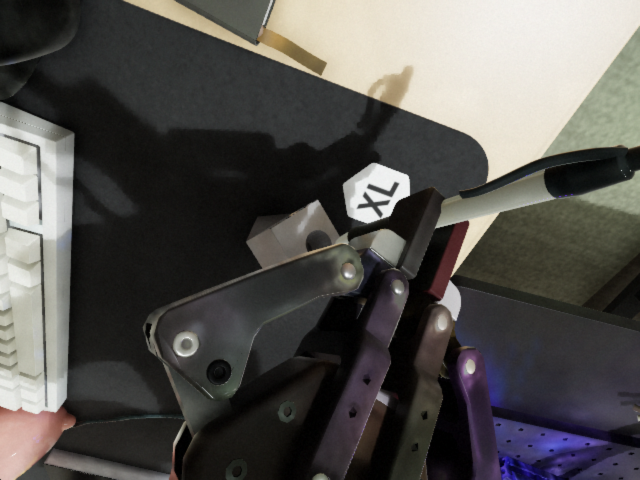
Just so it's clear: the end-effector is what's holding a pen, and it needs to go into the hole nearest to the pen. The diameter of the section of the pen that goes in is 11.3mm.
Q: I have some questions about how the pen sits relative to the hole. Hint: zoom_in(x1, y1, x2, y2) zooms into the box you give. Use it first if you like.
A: zoom_in(280, 180, 380, 280)
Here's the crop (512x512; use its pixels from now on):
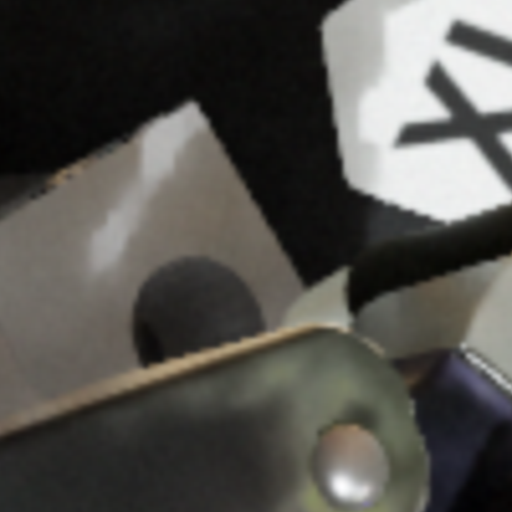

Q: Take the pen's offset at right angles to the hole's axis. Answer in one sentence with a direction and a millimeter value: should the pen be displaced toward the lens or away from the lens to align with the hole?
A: It should be displaced 11.1 mm toward the lens.

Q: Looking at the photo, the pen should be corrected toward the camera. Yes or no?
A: Yes

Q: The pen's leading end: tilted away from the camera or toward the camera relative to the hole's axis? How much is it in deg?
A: Away, 1°
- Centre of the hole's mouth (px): (200, 332)
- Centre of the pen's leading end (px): (297, 322)
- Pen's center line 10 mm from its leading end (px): (348, 308)
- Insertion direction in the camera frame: [-0.51, 0.19, 0.84]
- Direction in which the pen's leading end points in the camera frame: [-0.49, 0.16, 0.85]
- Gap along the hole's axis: 1.9 mm
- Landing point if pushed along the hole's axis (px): (287, 325)
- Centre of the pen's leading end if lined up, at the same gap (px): (209, 329)
